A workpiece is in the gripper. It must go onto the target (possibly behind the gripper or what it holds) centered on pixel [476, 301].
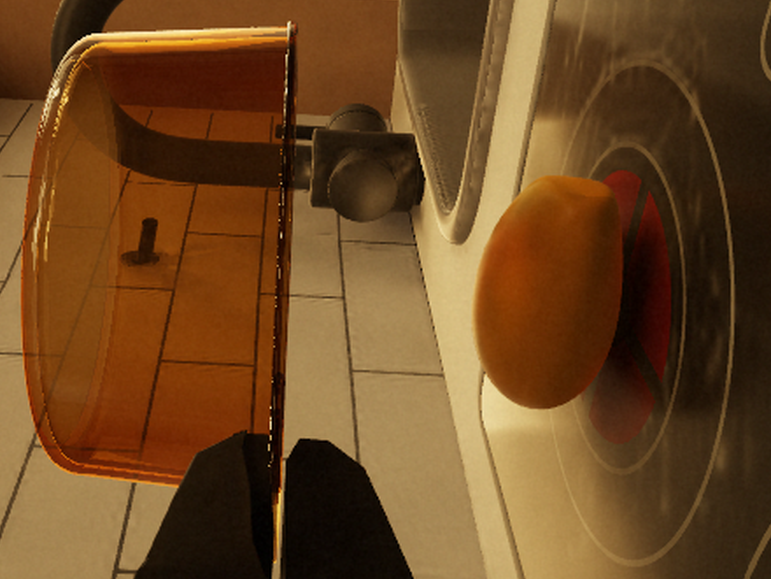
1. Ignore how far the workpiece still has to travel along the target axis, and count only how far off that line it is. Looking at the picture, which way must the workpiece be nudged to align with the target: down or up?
Down
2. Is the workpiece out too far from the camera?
No
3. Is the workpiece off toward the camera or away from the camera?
toward the camera
